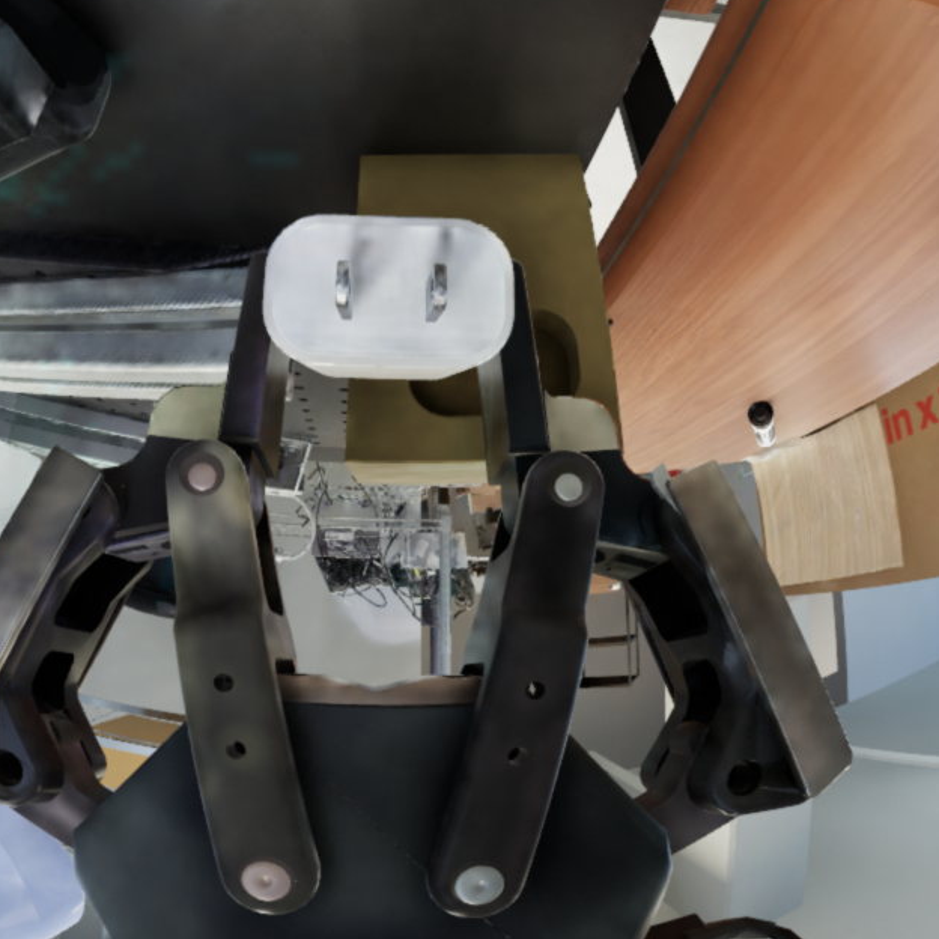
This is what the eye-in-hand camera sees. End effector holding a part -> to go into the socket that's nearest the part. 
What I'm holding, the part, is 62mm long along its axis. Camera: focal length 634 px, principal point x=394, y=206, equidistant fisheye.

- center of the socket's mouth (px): x=494, y=361
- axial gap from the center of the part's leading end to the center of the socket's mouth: 16.7 mm
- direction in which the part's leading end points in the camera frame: [-0.03, 0.30, 0.95]
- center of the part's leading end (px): x=384, y=326
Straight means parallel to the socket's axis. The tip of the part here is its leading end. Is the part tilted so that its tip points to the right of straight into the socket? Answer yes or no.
no
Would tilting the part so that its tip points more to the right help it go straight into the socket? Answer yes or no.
yes
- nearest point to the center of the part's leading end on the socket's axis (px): x=502, y=336
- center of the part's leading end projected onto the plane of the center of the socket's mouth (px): x=388, y=352
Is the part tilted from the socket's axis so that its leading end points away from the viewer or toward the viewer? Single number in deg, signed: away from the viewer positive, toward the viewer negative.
16
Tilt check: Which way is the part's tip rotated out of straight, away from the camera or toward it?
The tip is rotated 16° away from the camera.
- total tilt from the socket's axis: 17 deg
